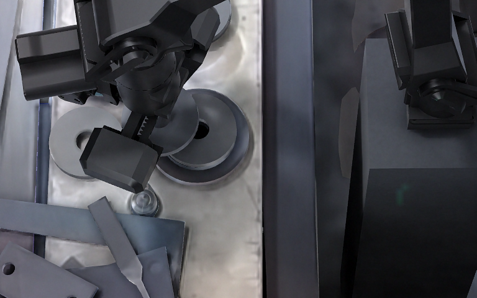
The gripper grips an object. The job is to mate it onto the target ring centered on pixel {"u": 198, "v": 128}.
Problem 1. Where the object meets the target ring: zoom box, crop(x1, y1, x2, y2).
crop(10, 0, 270, 260)
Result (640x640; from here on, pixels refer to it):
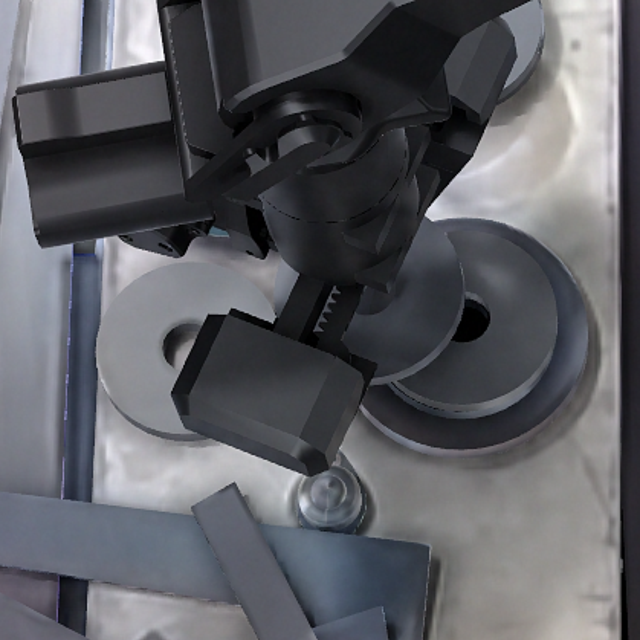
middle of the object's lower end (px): (371, 296)
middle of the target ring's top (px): (462, 316)
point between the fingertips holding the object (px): (371, 298)
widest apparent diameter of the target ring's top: 188 px
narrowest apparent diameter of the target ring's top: 174 px
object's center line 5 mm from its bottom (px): (369, 291)
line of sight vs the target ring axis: 22 deg
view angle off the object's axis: 23 deg
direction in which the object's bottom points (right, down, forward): [0.11, 0.35, 0.93]
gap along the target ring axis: 18.3 mm
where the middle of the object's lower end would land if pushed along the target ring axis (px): (374, 314)

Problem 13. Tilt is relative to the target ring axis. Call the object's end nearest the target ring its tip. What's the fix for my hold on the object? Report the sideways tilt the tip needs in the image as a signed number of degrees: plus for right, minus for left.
-5°

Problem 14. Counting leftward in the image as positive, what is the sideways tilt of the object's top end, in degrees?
5°

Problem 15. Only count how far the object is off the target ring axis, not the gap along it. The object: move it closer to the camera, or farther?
Closer

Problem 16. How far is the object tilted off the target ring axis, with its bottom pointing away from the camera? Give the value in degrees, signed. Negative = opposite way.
0
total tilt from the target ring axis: 5 deg
